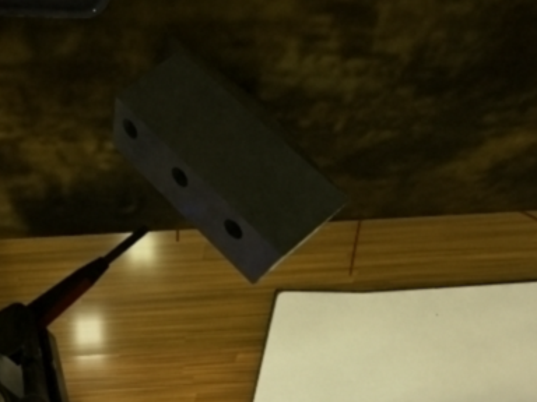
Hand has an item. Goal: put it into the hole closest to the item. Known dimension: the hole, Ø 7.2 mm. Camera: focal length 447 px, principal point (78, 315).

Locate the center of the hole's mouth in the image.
(179, 177)
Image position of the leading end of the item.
(146, 228)
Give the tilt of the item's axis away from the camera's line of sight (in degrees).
74.5
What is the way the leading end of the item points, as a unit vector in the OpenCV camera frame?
[0.77, -0.64, 0.03]
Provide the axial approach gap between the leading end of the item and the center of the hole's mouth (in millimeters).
20
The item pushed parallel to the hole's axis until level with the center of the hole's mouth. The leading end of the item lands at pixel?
(195, 189)
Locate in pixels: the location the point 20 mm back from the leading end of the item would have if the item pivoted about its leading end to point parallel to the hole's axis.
(96, 267)
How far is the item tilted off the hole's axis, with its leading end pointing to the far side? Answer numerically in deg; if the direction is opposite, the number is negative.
-7.0
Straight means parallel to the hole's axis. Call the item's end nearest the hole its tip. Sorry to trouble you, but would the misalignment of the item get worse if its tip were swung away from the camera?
No
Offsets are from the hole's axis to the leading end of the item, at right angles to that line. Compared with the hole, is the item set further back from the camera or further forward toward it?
Further forward
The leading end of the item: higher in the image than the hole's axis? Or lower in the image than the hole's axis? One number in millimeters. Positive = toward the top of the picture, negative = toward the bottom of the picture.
-6
